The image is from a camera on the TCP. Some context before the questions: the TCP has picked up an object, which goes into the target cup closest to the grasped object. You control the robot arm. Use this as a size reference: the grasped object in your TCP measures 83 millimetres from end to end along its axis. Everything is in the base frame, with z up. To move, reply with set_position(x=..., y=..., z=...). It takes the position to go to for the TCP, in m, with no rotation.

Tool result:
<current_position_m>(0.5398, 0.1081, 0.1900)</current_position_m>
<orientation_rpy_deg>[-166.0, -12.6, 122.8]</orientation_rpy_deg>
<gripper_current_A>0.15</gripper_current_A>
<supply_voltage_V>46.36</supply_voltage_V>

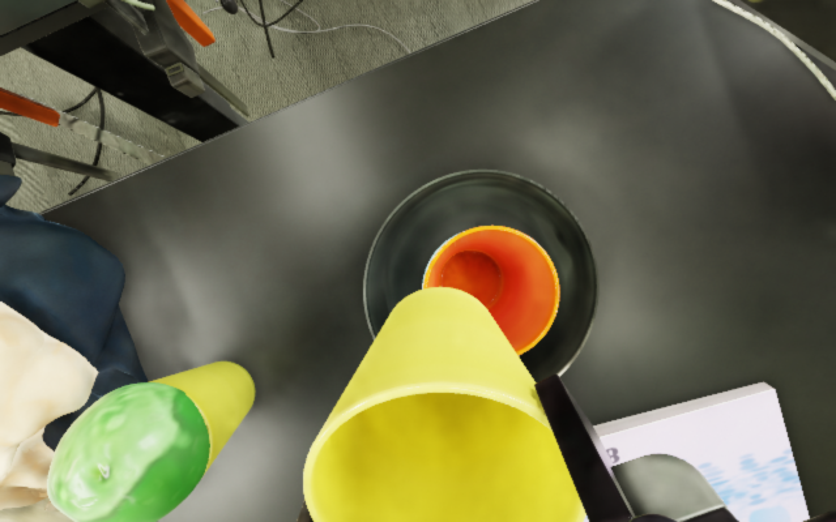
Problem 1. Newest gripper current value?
0.15 A
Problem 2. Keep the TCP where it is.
set_position(x=0.5398, y=0.1081, z=0.1900)
